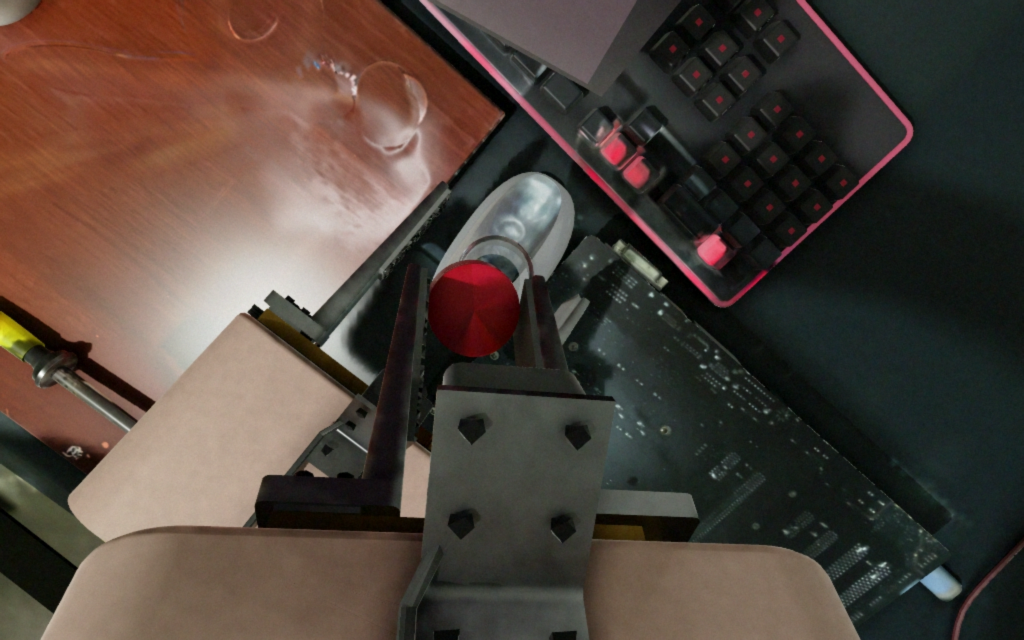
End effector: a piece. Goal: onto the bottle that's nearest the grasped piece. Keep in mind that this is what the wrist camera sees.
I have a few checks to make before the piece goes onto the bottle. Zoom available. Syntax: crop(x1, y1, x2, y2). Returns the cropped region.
crop(400, 180, 610, 390)
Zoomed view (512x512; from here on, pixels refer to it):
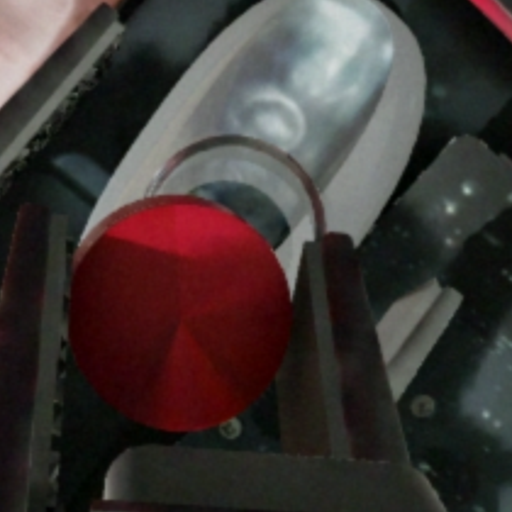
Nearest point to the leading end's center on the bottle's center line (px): (223, 253)
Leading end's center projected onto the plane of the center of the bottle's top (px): (176, 296)

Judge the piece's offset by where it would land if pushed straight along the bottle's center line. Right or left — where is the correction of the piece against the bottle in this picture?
Right
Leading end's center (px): (173, 302)

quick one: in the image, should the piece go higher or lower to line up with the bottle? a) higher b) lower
a

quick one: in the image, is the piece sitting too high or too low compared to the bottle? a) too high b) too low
b

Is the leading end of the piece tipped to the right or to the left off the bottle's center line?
Left

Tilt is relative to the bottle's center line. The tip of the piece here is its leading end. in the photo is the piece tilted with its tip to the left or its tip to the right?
left
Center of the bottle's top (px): (226, 247)

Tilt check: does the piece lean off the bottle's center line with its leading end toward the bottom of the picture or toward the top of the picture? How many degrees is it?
Down, 4°

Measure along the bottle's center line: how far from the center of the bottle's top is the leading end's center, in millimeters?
Can't tell exactly when looking along the axis: roughly 0 to 20 mm. A side view would settle it.
